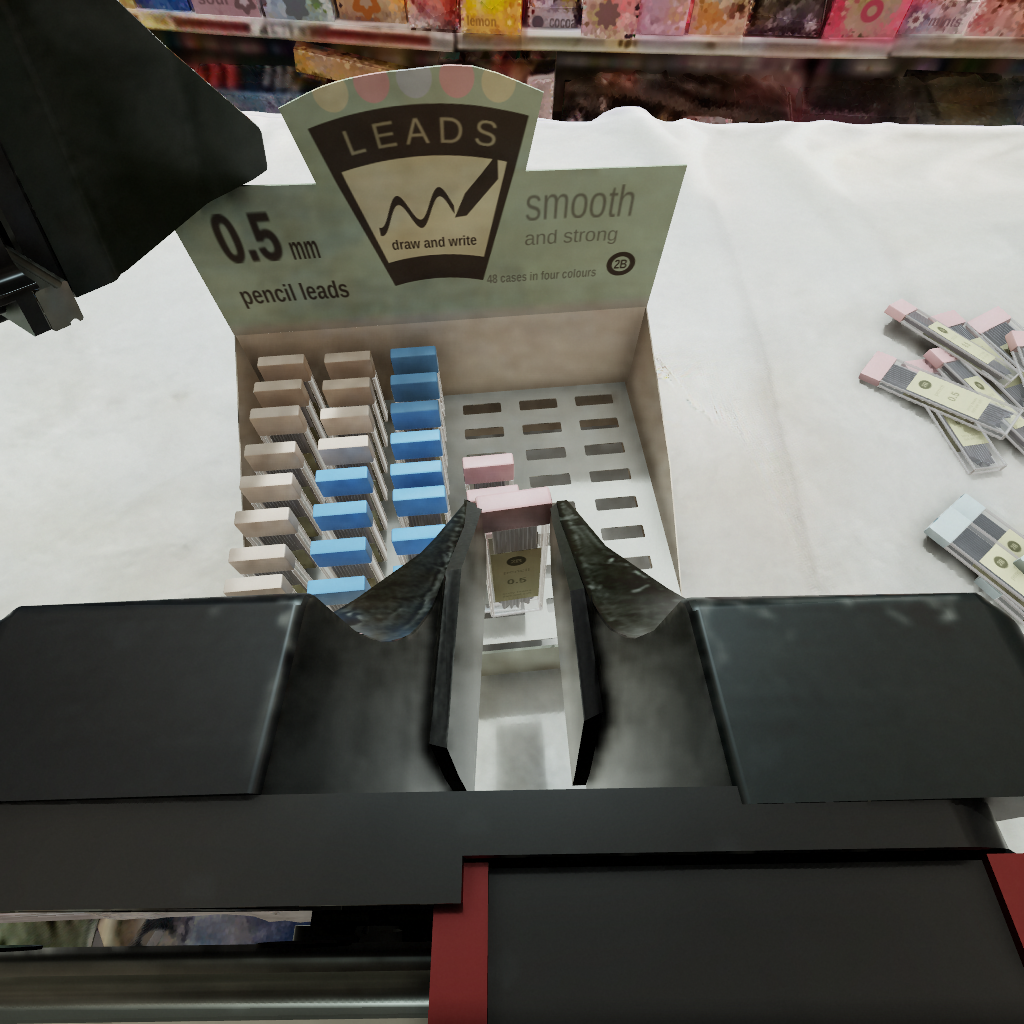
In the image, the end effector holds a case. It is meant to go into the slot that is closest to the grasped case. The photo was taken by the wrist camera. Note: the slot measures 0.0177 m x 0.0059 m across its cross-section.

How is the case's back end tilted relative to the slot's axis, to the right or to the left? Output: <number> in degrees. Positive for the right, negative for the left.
-1

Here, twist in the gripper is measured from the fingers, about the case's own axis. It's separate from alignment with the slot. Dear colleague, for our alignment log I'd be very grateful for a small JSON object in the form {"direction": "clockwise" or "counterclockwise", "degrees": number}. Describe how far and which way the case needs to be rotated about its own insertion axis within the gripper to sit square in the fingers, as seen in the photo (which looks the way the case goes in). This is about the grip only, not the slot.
{"direction": "clockwise", "degrees": 8}

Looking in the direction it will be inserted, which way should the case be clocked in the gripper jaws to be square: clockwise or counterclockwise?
Clockwise

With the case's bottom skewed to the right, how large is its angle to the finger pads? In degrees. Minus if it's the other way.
0

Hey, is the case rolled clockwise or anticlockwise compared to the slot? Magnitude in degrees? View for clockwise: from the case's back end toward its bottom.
anticlockwise, 3°

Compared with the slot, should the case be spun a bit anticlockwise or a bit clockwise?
clockwise

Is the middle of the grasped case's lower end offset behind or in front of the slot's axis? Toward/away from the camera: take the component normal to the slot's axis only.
in front

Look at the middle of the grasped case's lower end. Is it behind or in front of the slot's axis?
in front

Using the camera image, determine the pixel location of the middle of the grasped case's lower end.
(516, 607)

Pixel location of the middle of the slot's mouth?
(501, 609)

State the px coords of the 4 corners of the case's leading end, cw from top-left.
(489, 604), (540, 596), (543, 610), (491, 618)

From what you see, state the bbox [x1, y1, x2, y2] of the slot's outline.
[478, 601, 525, 618]

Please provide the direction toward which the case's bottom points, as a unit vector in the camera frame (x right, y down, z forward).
[0.01, 0.49, 0.87]

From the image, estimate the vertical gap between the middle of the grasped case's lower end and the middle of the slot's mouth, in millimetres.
19.0 mm

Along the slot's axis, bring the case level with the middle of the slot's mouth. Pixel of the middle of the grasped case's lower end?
(515, 625)

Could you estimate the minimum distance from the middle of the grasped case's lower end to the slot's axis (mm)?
8.1 mm
